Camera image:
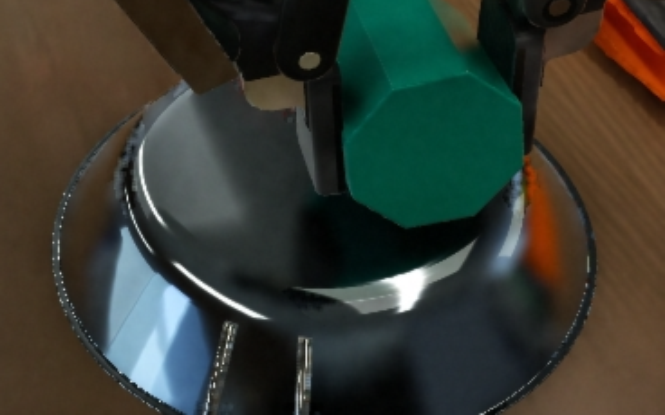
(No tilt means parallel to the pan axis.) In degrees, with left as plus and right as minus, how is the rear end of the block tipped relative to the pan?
+6°

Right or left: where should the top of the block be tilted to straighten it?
right

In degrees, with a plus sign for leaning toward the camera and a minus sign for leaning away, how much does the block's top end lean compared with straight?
-4°

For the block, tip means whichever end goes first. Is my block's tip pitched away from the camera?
No.

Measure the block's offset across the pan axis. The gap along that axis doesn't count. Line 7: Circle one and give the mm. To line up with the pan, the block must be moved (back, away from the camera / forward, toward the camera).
Back, away from the camera, 8.3 mm

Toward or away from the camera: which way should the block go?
Away from the camera

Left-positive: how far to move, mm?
22.0 mm

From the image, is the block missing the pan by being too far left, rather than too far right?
No

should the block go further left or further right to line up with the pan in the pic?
further left
